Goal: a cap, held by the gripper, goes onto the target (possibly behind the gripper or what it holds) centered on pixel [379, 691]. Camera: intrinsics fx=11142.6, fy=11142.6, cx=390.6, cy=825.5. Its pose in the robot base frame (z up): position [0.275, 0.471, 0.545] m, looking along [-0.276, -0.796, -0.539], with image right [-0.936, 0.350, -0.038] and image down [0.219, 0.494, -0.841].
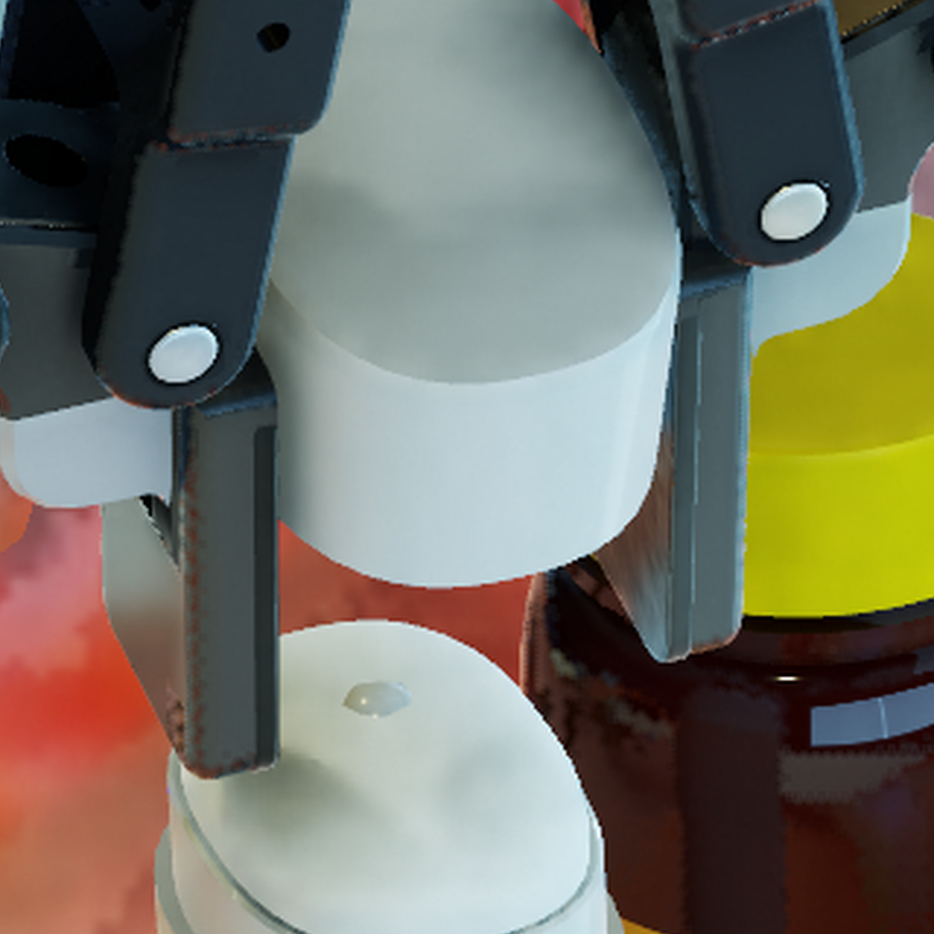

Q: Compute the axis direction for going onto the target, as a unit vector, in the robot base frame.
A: [0.00, 0.00, -1.00]
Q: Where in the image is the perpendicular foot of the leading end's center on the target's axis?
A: (363, 337)
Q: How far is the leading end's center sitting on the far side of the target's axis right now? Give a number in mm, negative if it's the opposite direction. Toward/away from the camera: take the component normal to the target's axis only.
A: -3
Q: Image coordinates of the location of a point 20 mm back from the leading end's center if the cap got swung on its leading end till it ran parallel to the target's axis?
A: (400, 111)
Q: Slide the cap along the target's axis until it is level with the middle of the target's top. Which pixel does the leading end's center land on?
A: (425, 712)
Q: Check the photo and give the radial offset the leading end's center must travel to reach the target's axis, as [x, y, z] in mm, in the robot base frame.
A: [2.2, -4.0, 0.0]
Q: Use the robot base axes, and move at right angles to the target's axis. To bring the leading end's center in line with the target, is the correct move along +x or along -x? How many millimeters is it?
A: +x, 2 mm
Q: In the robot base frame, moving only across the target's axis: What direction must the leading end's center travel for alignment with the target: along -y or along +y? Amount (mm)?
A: -y, 4 mm
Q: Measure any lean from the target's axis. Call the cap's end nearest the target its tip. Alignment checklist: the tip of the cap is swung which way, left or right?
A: left
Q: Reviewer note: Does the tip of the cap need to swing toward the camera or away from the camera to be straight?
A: The tip needs to swing 17.2° toward the camera.
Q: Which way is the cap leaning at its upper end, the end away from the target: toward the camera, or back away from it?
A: Toward the camera
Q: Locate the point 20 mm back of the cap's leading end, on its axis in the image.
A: (432, 163)
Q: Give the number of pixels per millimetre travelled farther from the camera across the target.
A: 7.2
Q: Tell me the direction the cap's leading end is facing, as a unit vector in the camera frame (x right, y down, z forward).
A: [-0.07, 0.65, 0.76]
